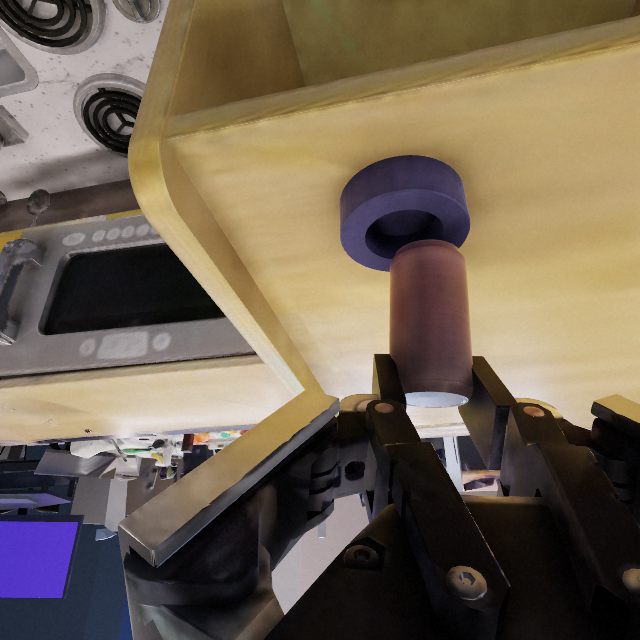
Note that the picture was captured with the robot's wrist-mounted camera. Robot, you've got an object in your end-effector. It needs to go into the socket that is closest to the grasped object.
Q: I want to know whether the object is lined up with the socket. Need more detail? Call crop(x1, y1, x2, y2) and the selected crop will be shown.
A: crop(220, 140, 520, 440)
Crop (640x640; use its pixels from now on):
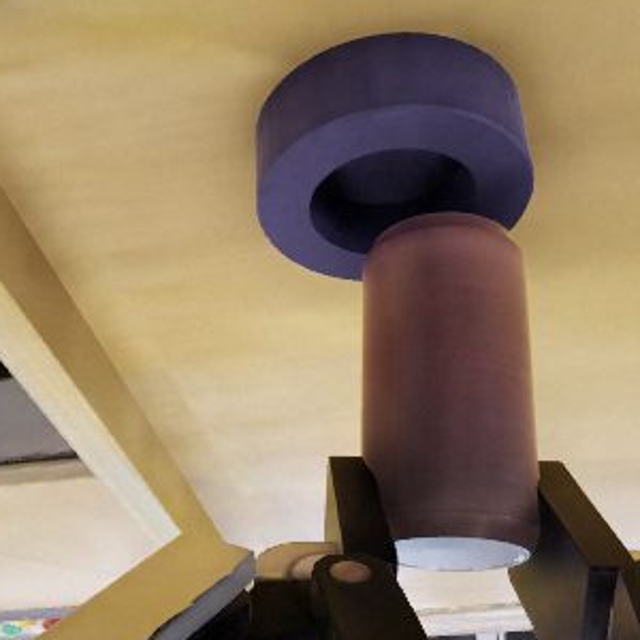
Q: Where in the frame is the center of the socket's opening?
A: (393, 205)
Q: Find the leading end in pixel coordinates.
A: (442, 248)
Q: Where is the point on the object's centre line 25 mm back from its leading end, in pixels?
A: (445, 380)
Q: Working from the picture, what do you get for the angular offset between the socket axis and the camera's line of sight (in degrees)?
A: 52
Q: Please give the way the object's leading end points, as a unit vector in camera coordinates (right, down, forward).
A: [0.06, -0.92, 0.38]
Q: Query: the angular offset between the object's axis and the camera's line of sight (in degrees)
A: 60
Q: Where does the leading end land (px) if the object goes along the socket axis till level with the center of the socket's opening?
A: (439, 229)
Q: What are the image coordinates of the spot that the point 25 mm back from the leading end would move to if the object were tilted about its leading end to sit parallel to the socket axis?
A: (458, 373)
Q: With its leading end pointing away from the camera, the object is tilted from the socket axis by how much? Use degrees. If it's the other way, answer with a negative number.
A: -5
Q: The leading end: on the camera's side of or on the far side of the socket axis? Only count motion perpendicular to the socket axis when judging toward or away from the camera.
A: far side
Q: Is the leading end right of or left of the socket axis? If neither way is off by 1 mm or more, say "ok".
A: right
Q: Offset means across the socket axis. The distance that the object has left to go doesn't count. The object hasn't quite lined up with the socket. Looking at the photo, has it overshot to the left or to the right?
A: It has overshot to the right.
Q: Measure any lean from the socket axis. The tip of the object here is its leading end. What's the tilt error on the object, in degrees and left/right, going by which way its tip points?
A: 5° right
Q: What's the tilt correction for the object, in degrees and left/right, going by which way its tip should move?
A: 5° left
